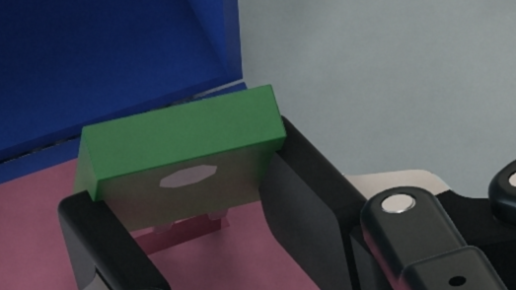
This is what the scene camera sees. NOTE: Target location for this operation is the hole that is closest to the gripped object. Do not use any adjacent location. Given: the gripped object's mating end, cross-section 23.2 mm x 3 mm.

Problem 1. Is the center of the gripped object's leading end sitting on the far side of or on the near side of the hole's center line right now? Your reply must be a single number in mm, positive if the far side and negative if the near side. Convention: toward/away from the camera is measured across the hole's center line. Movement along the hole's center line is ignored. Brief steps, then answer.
Lower end at (158, 230), hole at (159, 240)
Gap along the axis ≈ 0.5 mm
Pushed straight in, it lands at (158, 231)
Its miss has a component of 8.6 px to the far side
Scale that way ≈ 5.11 px/mm
Offset = 8.6 / 5.11 = 1.7 mm
Answer: 1.7

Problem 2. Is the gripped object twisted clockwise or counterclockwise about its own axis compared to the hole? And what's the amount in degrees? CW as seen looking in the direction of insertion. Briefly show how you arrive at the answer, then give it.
Across its lower end, its midline runs from (97, 245) to (218, 215)
Matched to the hole, that would run from (99, 250) to (216, 209)
So it's rolled about 6° clockwise
Answer: 6° clockwise

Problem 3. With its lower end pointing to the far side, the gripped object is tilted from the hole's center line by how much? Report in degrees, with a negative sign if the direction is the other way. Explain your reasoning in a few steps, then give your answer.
If it were straight, the gripped object would be seen about 28° from end-on
It's seen about 17° from end-on
Its rear end leans 28 - 17 = 11° to the near side, so its lower end points to the far side
Answer: 11

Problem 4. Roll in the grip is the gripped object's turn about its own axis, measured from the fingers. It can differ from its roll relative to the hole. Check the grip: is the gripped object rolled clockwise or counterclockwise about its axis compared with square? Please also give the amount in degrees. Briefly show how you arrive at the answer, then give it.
Across its lower end, its midline runs from (97, 245) to (218, 215)
Square in the fingers, that would run from (99, 252) to (215, 207)
So it's rolled about 8° clockwise
Answer: 8° clockwise

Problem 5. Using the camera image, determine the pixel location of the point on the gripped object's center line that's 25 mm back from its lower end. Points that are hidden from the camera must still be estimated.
(170, 187)

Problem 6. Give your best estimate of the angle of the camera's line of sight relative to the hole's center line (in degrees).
27

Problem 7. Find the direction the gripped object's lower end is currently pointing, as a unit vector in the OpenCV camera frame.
[-0.20, 0.31, 0.93]

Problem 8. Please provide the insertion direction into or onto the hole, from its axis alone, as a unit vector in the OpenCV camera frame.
[-0.10, 0.49, 0.87]
